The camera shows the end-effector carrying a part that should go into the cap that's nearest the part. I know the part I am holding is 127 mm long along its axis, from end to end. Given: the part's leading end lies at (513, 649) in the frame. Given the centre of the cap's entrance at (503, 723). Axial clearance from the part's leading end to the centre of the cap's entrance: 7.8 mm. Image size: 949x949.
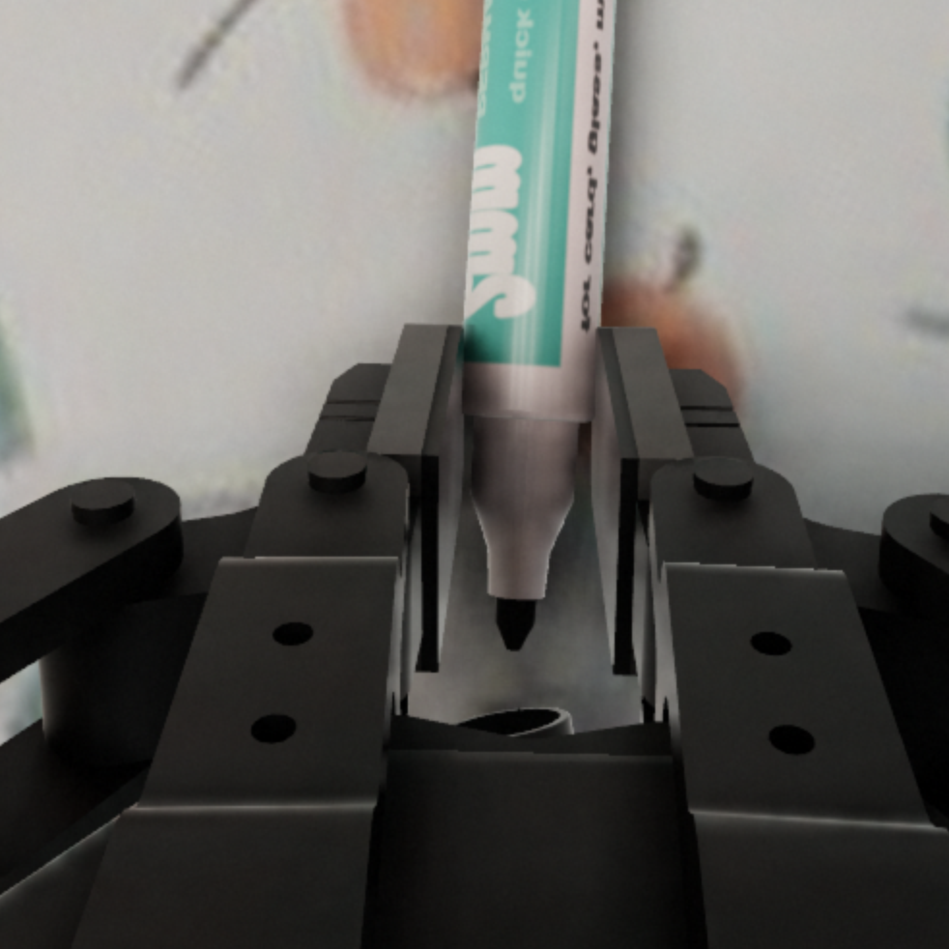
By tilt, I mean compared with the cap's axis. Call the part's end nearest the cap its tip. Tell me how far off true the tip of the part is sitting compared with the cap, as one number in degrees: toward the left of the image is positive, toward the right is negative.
12°

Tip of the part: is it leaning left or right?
Left.

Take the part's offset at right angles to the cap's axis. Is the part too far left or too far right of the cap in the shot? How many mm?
Right, 2.3 mm

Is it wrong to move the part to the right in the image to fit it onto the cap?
Yes

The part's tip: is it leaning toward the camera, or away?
away

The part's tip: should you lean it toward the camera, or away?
toward
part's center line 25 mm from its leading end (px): (526, 426)
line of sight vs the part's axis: 79°
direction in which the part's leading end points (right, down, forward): [-0.06, 0.99, -0.16]
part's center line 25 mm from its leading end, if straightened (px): (481, 428)
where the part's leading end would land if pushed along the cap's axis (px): (523, 720)
